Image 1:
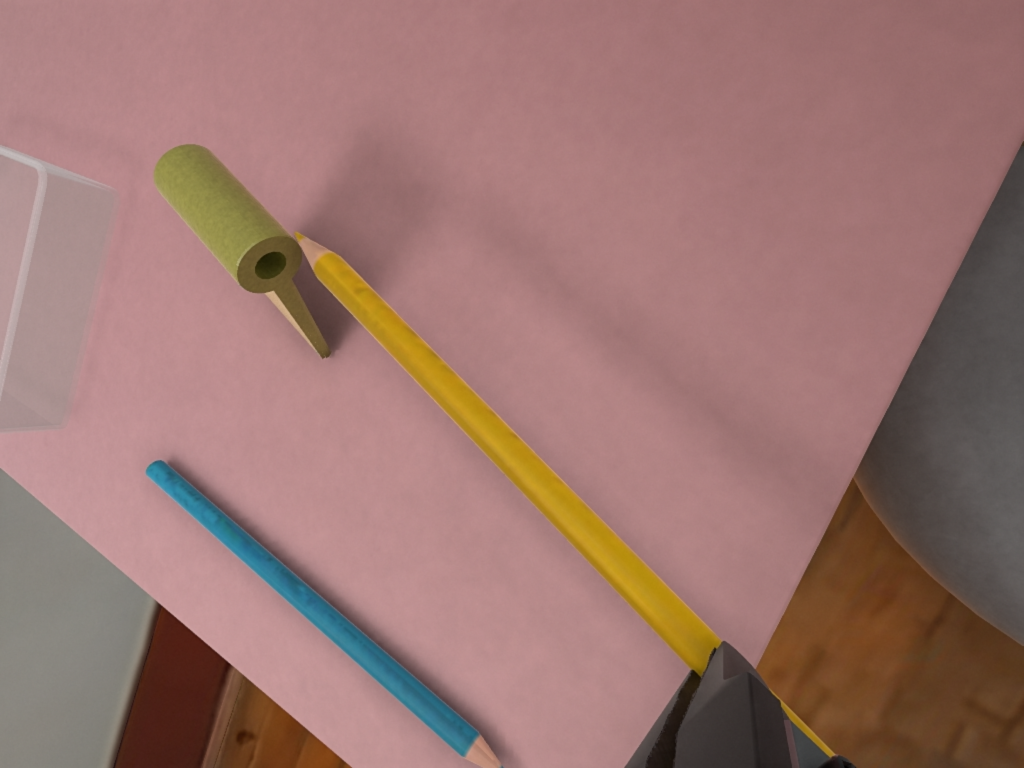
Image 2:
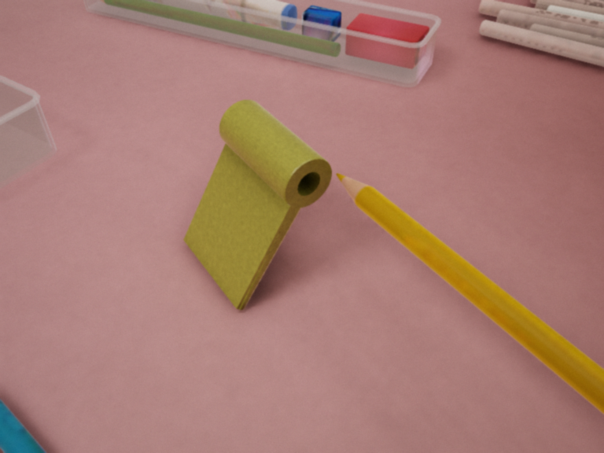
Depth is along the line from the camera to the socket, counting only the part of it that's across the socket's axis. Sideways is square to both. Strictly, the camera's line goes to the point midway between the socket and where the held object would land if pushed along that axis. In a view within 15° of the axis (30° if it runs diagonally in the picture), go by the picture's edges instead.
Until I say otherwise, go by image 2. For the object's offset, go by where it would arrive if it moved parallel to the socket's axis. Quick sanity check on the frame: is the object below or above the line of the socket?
Above

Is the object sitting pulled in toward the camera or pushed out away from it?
Pushed out away from the camera, 7 mm.

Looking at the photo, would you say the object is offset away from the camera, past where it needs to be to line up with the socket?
Yes
